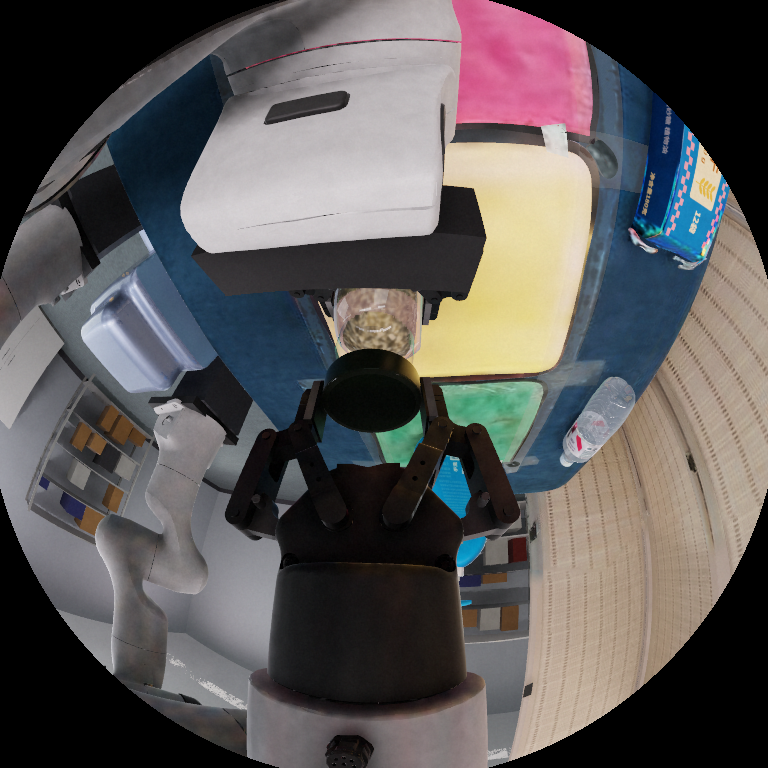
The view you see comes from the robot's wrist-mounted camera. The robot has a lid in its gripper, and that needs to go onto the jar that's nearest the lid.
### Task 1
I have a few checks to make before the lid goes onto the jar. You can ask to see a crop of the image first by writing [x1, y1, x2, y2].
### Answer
[310, 310, 440, 440]
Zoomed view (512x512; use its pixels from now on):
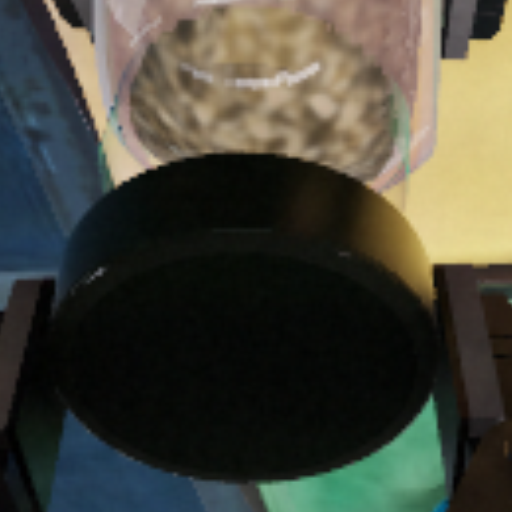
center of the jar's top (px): (257, 147)
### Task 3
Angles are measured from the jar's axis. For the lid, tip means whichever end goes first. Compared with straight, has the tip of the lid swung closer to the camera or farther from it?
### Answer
farther
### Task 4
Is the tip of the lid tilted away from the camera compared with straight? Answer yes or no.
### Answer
yes
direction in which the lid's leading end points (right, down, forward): [-0.01, -0.72, 0.69]
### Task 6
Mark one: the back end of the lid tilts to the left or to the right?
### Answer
right
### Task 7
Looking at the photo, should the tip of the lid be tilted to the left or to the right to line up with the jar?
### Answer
To the right.
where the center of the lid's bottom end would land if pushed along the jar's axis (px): (269, 147)
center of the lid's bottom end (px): (245, 295)
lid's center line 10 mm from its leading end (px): (244, 339)
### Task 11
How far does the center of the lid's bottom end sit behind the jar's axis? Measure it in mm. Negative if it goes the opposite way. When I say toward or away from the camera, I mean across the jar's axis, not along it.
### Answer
-1
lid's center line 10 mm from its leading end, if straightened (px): (238, 341)
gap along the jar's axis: 38 mm
